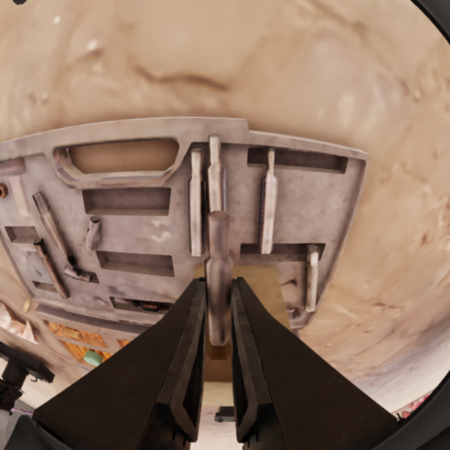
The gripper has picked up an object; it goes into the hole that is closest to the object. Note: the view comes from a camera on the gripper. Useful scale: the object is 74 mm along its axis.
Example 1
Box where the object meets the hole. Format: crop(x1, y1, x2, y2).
crop(180, 280, 280, 380)
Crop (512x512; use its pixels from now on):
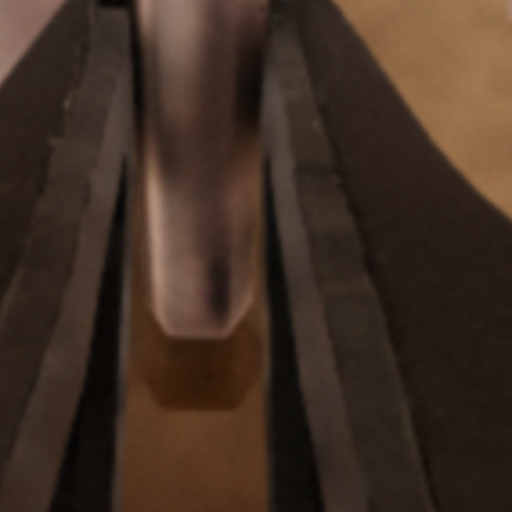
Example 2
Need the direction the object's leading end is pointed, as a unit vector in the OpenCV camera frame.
[-0.02, 0.88, 0.48]
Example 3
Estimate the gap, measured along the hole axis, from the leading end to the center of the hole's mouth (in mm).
5.8 mm
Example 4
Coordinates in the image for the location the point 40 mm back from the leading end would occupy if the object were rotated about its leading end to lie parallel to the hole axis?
(199, 50)
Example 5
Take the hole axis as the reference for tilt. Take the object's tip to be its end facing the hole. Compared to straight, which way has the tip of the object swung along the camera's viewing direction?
Toward the camera
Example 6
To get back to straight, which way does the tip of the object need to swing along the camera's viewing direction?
Away from the camera
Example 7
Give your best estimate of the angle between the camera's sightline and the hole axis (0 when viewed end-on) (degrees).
28.3 deg
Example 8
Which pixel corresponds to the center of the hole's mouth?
(199, 355)
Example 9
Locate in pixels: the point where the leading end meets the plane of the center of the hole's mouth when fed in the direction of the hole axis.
(198, 328)
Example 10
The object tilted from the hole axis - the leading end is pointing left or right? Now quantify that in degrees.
Right, 0.2 deg
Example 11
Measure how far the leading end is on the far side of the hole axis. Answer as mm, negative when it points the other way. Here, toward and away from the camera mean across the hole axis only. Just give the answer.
3.4
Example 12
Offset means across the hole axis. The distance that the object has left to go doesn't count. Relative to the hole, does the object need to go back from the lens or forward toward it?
Forward toward the lens, 3.4 mm.
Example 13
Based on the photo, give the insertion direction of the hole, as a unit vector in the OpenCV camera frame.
[-0.02, 0.86, 0.51]
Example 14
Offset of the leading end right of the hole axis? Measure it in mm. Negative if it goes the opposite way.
-0.1
